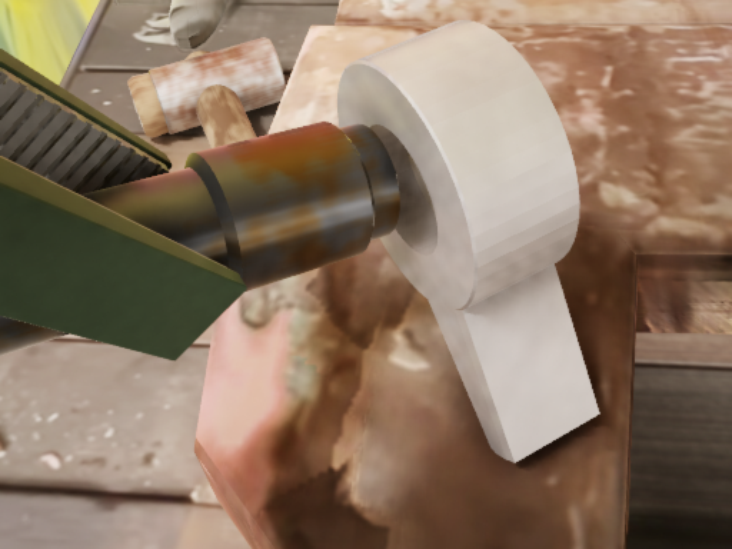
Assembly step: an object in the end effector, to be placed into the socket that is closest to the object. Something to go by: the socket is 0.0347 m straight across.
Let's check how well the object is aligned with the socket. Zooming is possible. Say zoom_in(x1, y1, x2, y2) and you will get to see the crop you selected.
zoom_in(80, 0, 500, 420)
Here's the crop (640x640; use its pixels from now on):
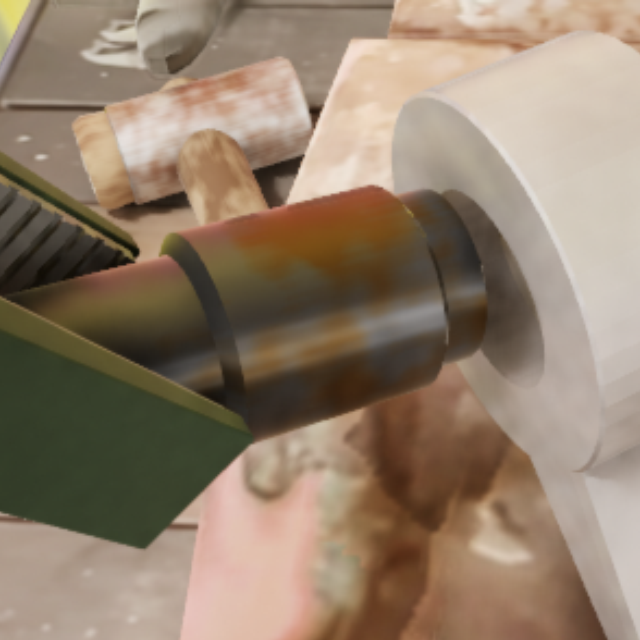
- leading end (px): (450, 272)
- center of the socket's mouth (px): (486, 291)
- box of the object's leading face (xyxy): [410, 190, 494, 350]
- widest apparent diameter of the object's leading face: 165 px
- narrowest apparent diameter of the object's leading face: 75 px
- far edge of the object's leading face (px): (417, 286)
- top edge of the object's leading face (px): (425, 193)
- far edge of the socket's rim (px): (455, 304)
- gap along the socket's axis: 2 mm
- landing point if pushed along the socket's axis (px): (462, 267)
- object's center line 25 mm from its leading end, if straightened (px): (315, 331)
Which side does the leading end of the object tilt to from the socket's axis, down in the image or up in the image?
down
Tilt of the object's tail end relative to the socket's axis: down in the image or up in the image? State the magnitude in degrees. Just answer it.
7 degrees up
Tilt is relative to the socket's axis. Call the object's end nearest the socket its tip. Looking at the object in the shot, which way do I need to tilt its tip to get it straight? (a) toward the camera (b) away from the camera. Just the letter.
a
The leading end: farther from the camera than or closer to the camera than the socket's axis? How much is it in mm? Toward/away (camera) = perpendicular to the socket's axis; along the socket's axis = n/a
6 mm farther
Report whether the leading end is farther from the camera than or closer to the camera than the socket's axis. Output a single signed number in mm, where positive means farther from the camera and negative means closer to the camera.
+6
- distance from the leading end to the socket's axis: 8 mm
